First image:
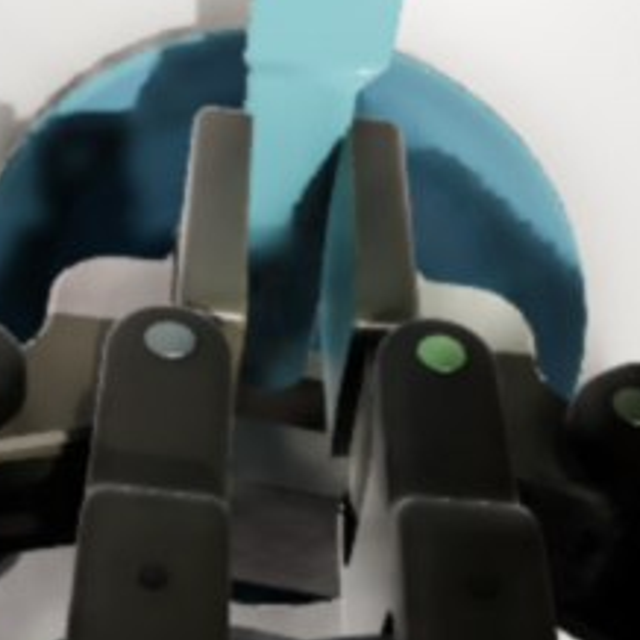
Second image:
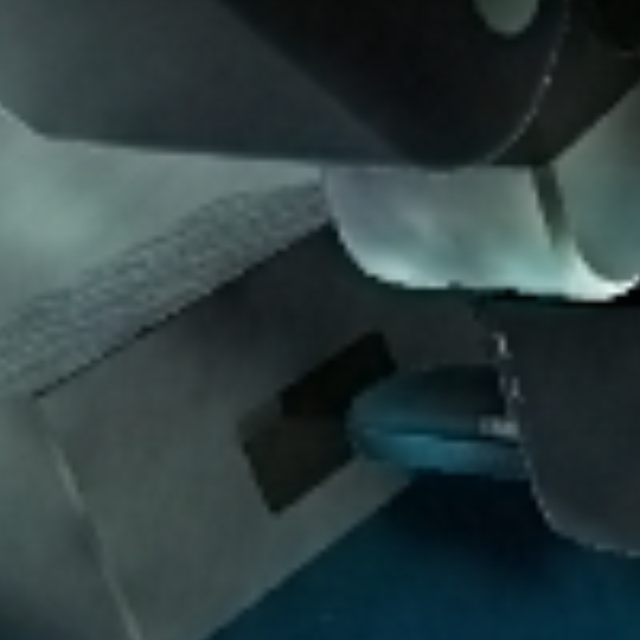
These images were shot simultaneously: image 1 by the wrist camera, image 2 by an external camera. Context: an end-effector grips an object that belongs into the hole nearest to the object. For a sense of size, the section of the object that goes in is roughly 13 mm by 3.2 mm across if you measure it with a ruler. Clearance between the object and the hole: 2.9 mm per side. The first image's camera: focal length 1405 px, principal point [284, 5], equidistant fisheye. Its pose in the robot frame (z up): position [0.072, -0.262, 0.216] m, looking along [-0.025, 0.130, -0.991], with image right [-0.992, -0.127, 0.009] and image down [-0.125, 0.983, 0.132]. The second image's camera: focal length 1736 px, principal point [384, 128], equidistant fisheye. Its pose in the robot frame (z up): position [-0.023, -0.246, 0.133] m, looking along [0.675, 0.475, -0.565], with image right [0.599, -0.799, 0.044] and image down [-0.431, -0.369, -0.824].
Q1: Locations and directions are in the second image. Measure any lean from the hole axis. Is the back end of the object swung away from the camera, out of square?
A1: Yes

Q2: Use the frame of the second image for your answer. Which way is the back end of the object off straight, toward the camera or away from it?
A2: Away from the camera, by 3°.

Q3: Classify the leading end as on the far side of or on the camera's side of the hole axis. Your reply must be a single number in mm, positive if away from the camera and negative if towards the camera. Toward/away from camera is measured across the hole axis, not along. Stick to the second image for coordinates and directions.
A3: 1.9

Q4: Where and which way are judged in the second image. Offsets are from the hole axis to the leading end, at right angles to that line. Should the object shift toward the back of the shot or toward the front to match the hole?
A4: Toward the front

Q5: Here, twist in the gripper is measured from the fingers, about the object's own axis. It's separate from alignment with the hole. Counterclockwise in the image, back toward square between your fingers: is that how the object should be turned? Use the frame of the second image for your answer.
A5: Yes

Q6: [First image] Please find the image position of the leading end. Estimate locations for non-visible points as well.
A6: [257, 382]

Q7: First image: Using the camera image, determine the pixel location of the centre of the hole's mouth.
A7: [270, 396]

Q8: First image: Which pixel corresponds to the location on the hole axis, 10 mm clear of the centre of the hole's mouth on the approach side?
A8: [278, 355]

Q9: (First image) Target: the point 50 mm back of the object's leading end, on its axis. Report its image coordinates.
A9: [299, 102]

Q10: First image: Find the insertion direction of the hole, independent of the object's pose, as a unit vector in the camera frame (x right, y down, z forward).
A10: [-0.11, 0.77, 0.63]

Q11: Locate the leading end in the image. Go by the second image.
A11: [367, 406]

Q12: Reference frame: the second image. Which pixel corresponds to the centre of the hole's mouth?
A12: [327, 419]

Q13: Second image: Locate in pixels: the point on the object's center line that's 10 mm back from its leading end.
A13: [458, 415]

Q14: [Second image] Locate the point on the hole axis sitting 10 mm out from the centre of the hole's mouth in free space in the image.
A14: [411, 419]

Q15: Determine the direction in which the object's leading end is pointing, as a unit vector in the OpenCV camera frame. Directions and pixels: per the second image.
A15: [-0.74, 0.04, 0.67]

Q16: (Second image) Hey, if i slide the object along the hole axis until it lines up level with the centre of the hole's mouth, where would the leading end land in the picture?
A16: [343, 406]

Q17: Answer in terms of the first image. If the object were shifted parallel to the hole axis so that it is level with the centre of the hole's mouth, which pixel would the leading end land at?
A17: [255, 394]
